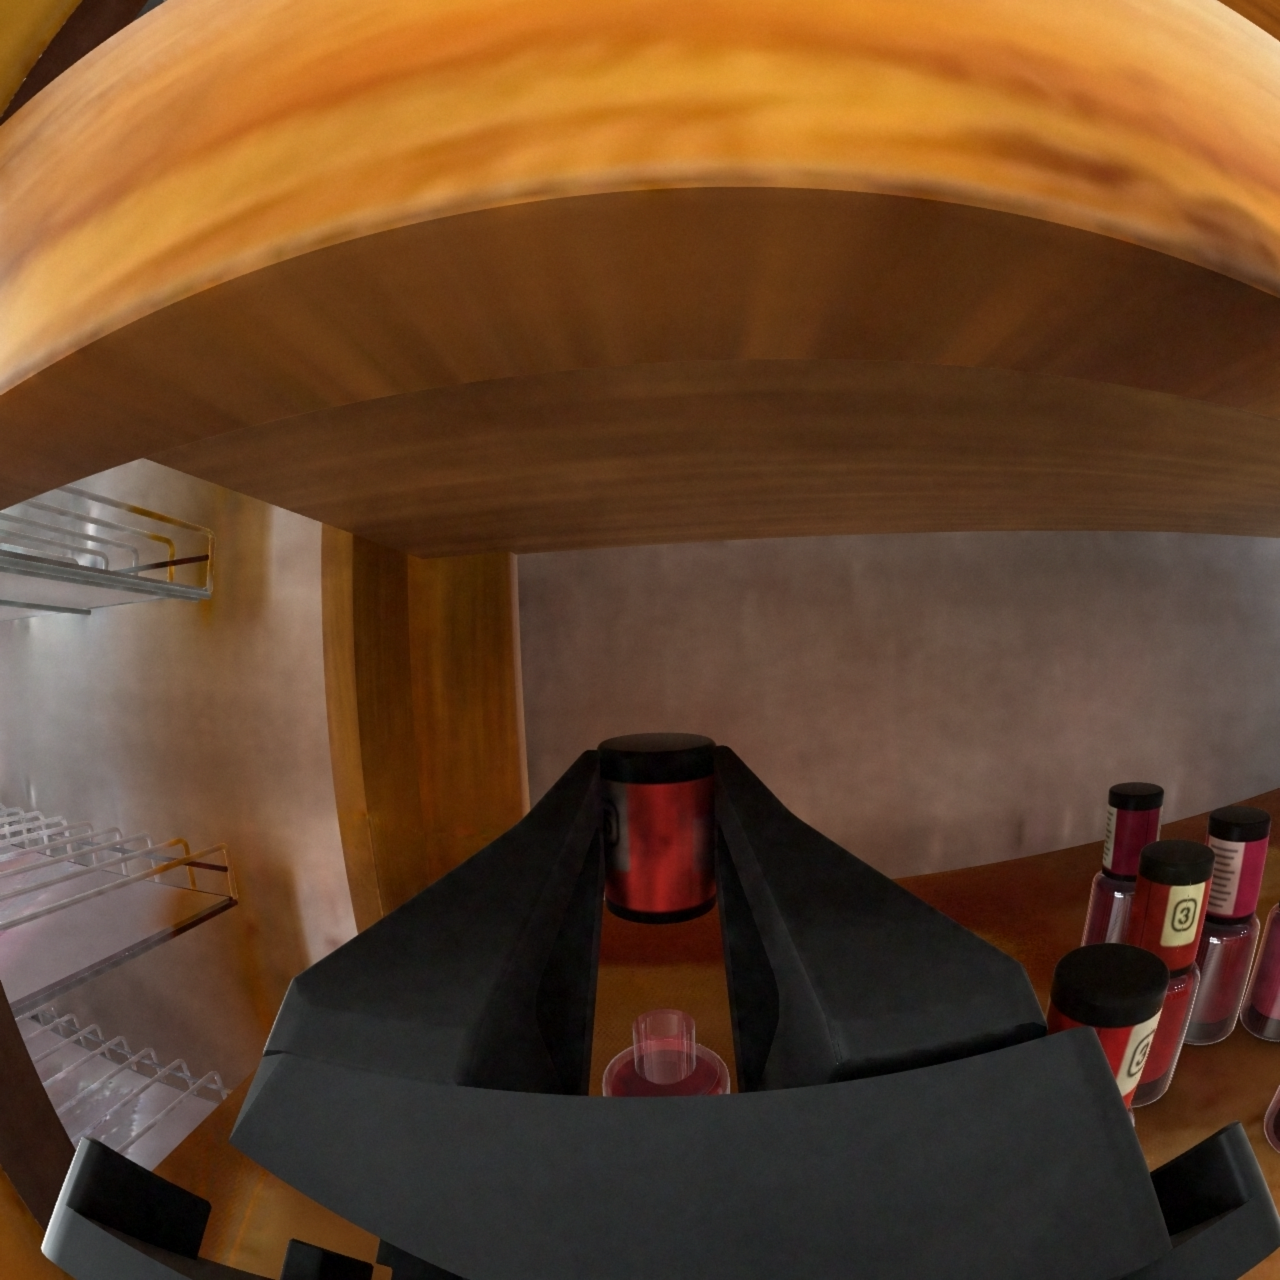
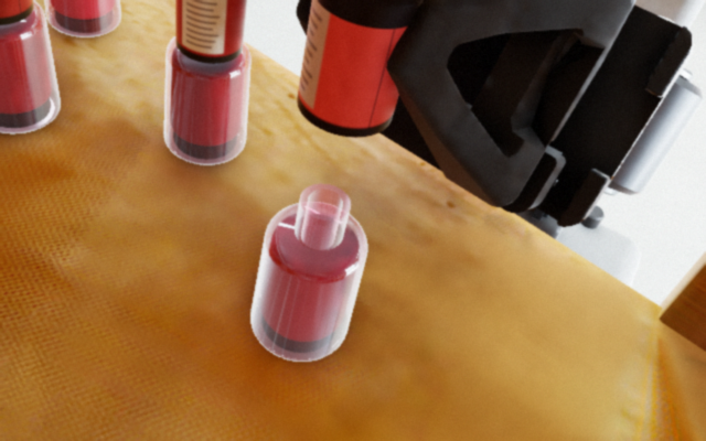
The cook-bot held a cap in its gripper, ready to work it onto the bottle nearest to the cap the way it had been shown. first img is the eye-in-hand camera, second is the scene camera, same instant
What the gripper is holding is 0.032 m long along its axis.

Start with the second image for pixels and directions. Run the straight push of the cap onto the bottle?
Yes. It's lined up and straight, so slide it straight on.
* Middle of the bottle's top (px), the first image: (663, 1024)
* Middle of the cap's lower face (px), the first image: (660, 899)
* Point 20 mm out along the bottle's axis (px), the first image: (660, 944)
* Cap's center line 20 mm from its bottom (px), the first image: (658, 803)
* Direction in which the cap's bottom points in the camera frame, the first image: [0.03, 1.00, 0.01]
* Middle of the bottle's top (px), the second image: (325, 201)
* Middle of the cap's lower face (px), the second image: (345, 106)
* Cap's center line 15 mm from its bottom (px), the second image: (357, 48)
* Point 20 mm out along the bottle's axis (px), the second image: (338, 142)
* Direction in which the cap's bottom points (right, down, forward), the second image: [-0.19, 0.70, 0.69]
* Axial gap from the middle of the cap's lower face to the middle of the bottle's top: 30.1 mm
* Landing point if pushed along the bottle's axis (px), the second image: (324, 200)
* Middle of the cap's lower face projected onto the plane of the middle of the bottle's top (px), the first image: (666, 1025)
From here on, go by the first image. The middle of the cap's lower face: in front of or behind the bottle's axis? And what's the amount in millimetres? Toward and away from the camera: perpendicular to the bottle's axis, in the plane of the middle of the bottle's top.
0.3 mm in front
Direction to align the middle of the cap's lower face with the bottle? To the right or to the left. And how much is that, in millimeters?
0.5 mm left
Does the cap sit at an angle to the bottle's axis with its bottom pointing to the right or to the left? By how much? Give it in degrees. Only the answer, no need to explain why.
1 degree left
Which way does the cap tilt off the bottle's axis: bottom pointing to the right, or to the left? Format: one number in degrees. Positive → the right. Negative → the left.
-1
